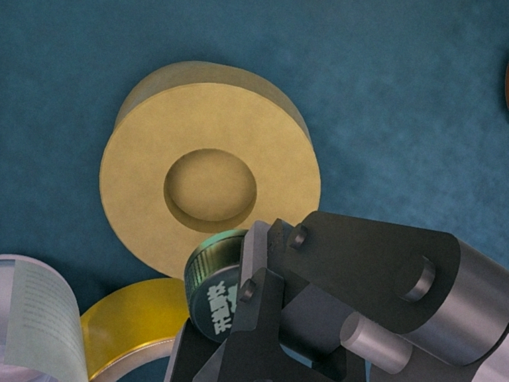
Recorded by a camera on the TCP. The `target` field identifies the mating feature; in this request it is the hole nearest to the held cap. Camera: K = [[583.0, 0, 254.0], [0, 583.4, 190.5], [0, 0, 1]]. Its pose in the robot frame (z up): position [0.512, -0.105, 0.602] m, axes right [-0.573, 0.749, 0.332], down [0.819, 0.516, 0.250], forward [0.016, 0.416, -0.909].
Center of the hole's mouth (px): [210, 192]
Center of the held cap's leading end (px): [234, 271]
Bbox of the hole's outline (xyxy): [163, 148, 257, 233]
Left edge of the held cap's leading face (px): [183, 273]
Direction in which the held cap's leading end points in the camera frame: [-0.22, -0.48, 0.85]
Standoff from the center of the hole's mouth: 34 mm
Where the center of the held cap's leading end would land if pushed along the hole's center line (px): [236, 219]

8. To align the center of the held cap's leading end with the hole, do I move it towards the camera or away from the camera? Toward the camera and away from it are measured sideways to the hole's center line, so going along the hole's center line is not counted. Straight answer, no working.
Towards

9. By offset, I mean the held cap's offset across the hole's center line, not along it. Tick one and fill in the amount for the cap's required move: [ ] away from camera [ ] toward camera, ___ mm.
Toward camera, 10 mm

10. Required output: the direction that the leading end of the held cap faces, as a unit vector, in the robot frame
[-0.26, -0.05, -0.97]

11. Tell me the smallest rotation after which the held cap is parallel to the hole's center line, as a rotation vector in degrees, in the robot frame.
[12, 4, -3]

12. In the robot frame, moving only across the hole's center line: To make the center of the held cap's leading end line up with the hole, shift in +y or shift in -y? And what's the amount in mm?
14 mm -y

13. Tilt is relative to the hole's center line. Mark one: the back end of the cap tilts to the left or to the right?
right

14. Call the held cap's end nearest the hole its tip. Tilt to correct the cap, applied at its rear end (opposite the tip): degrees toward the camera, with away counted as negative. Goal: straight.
3°

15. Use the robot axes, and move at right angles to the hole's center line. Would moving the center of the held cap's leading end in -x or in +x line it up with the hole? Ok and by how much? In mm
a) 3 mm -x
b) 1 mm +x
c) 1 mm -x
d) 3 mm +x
a
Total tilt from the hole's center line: 13 deg
